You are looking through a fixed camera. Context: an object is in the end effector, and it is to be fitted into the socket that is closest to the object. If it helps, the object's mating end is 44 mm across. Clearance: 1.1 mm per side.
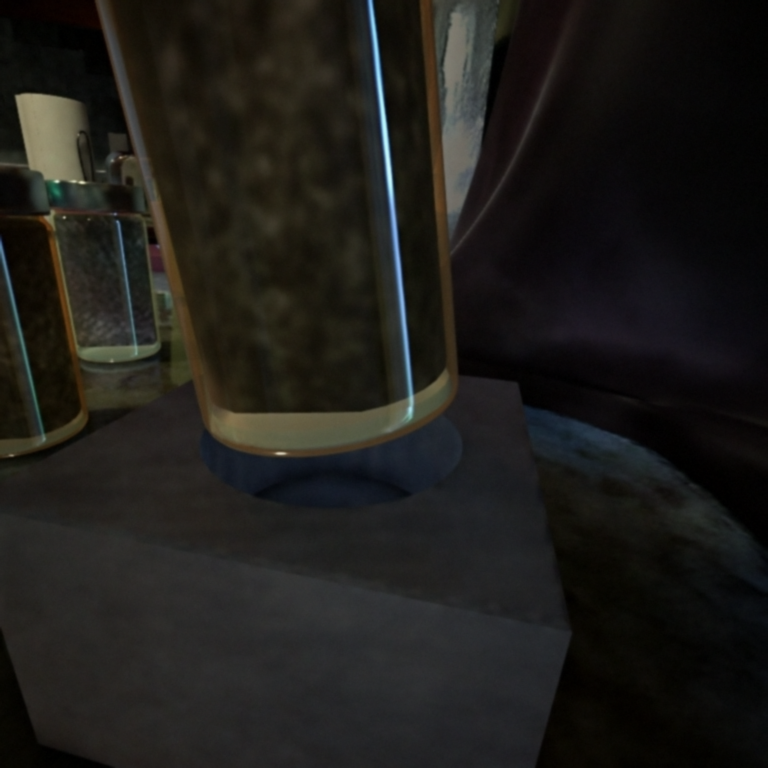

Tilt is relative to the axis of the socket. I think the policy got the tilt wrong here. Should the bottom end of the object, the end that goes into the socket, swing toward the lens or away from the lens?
away
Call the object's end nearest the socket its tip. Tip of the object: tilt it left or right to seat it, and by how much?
Left by 10°
